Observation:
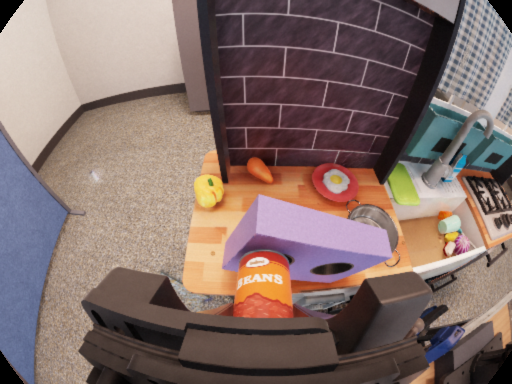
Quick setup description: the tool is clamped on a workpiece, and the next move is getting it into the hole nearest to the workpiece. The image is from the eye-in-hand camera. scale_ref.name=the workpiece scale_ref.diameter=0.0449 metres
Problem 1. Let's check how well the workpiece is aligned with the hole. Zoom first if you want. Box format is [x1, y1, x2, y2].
[180, 210, 330, 360]
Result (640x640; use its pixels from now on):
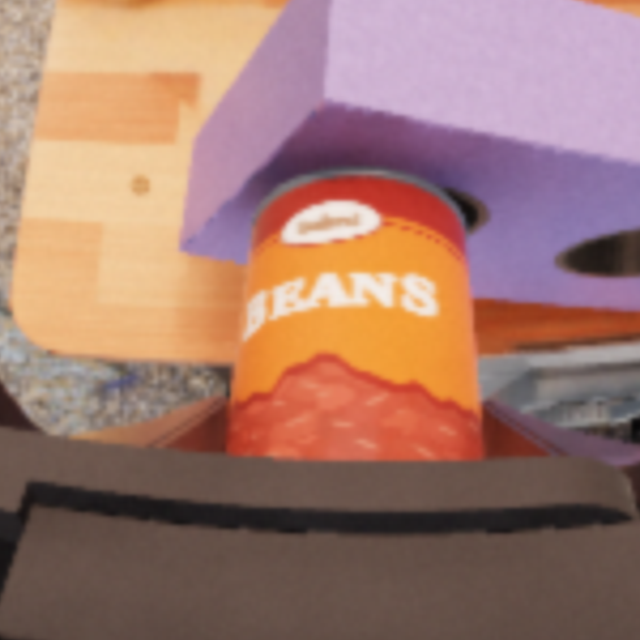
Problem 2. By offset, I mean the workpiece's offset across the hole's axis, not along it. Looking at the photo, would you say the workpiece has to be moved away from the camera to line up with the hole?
Yes
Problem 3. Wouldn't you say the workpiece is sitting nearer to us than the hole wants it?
Yes
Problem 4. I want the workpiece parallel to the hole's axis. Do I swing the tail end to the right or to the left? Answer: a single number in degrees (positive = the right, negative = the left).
-2
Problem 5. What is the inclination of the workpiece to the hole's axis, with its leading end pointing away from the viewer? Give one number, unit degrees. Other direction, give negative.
23
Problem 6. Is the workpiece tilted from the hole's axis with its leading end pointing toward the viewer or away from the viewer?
Away
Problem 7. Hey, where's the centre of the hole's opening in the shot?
(376, 217)
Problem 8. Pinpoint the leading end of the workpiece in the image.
(358, 237)
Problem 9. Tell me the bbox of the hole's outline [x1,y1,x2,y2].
[275, 182, 478, 245]
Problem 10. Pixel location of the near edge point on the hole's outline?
(379, 182)
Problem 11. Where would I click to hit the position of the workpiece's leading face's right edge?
(466, 238)
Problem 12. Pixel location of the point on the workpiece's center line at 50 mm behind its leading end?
(353, 452)
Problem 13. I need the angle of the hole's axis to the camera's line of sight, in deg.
72°
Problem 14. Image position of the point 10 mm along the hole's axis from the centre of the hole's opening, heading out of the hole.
(374, 258)
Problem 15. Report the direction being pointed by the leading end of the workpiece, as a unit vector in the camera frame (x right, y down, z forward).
[0.04, -0.50, 0.86]
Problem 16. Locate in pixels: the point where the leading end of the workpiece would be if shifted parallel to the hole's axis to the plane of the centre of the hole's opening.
(360, 194)
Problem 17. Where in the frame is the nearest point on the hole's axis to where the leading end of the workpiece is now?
(374, 257)
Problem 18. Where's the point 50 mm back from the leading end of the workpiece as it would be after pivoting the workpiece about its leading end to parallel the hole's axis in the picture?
(344, 476)
